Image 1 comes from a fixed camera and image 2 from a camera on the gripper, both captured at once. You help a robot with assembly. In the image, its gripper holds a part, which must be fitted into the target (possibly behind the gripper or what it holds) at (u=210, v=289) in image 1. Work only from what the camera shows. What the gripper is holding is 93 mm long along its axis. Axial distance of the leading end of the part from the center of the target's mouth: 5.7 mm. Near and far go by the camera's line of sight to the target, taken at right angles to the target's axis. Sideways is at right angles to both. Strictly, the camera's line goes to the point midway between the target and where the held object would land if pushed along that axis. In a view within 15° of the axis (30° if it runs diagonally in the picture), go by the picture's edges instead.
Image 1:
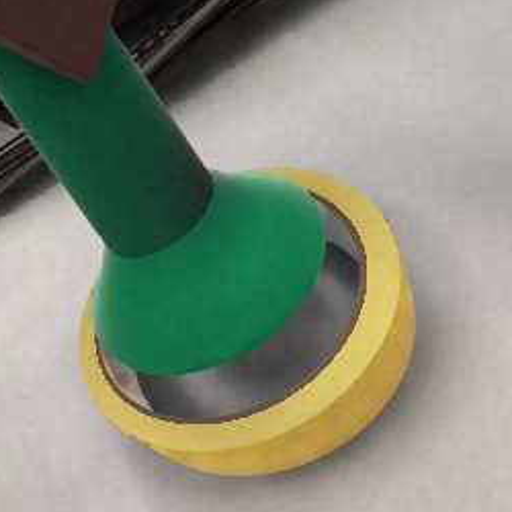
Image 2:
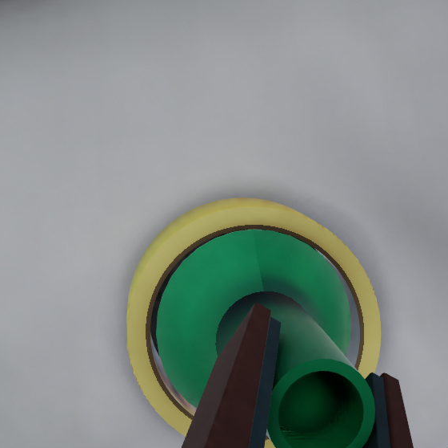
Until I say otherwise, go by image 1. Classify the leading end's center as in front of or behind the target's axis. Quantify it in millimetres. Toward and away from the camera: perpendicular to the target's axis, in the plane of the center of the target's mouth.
behind, 4.5 mm
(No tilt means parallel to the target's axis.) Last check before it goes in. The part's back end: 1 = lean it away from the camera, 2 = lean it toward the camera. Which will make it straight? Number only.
2
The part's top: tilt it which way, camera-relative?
Toward the camera.
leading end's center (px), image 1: (196, 267)
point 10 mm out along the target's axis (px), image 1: (194, 269)
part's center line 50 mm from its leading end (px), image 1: (98, 132)
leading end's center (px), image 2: (254, 326)
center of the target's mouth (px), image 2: (258, 333)
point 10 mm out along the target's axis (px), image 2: (262, 340)
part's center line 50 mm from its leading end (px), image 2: (280, 364)
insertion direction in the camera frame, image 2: [-0.11, -0.09, 0.99]
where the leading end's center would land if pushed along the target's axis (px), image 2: (252, 322)
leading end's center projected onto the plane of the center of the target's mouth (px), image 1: (205, 279)
